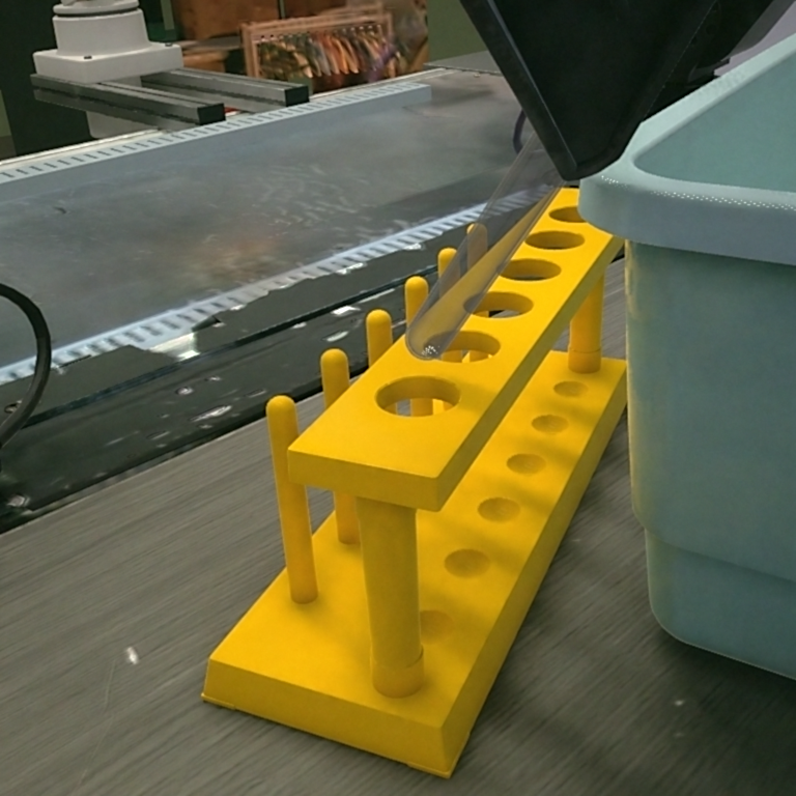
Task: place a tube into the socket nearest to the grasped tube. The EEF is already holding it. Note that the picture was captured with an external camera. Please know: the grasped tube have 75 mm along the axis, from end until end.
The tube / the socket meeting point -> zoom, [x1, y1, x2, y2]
[290, 190, 570, 470]
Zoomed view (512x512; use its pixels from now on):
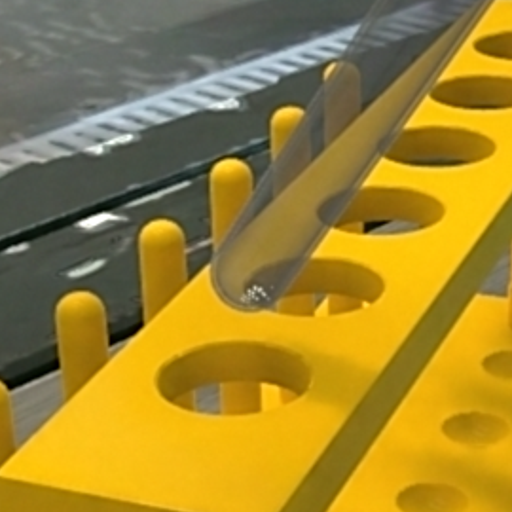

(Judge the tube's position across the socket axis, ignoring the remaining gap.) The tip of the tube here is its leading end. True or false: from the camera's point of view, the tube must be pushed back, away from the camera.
False

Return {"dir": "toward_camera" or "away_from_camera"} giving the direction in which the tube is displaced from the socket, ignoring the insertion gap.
{"dir": "away_from_camera"}

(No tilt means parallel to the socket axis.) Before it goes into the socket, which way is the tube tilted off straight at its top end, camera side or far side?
Camera side

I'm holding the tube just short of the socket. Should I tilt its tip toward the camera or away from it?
Toward the camera.

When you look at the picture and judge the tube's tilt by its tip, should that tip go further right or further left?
The tip should go further right.
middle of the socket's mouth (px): [234, 376]
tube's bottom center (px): [232, 297]
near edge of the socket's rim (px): [235, 414]
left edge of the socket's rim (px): [156, 380]
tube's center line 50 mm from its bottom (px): [407, 40]
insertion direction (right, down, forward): [0.05, 0.88, 0.47]
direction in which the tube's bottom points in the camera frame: [-0.42, 0.61, 0.68]
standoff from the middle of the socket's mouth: 7.3 mm
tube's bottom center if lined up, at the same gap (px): [231, 329]
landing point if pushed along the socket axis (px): [234, 343]
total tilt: 34 degrees
